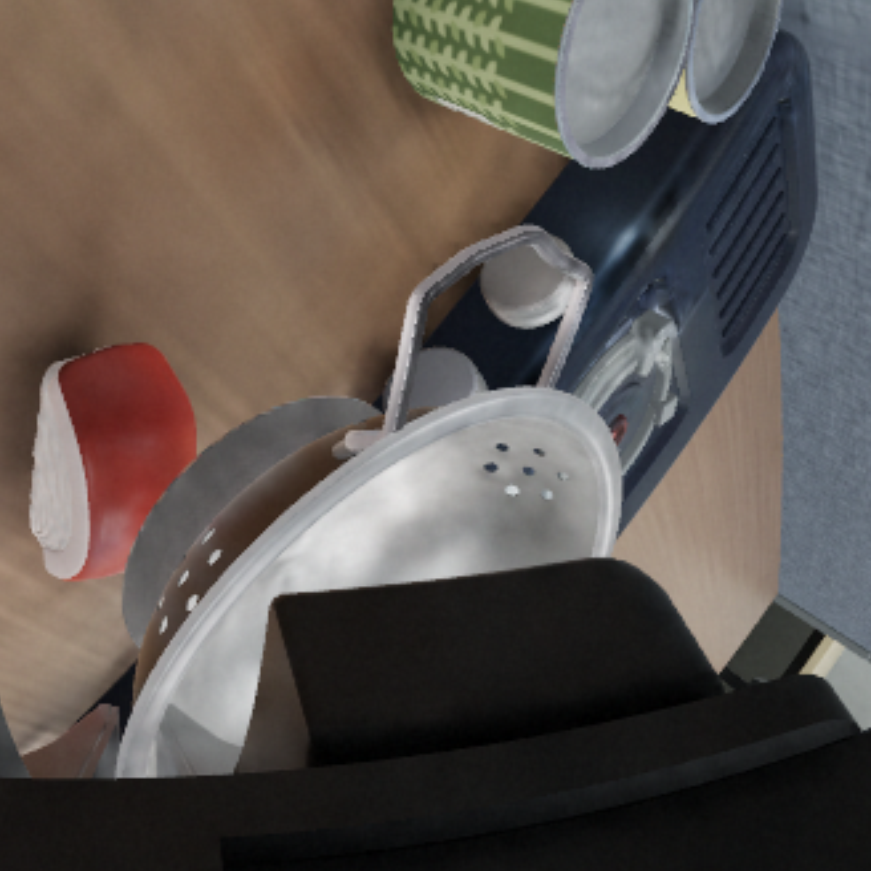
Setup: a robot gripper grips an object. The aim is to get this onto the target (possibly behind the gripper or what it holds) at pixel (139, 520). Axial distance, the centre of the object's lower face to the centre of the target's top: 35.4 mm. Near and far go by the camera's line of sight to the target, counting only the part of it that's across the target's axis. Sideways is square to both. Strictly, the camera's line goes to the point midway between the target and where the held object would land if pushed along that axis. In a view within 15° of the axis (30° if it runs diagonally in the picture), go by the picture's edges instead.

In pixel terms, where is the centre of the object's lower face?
[271, 541]

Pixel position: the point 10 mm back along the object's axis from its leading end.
[303, 572]

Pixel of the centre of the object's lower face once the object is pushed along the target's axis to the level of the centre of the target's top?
[163, 437]

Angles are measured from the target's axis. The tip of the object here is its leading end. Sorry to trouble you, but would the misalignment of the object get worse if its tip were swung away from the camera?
Yes

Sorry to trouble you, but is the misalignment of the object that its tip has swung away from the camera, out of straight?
Yes

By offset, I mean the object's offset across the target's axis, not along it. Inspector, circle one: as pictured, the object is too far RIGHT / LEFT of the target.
Right

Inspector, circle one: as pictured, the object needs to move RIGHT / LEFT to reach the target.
Left

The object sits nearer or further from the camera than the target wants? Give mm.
Nearer, 14.9 mm.

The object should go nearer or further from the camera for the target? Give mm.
Further, 14.9 mm.

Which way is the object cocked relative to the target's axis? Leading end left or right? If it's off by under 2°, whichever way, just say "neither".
neither

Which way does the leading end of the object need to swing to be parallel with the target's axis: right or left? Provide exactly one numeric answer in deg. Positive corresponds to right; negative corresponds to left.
-1
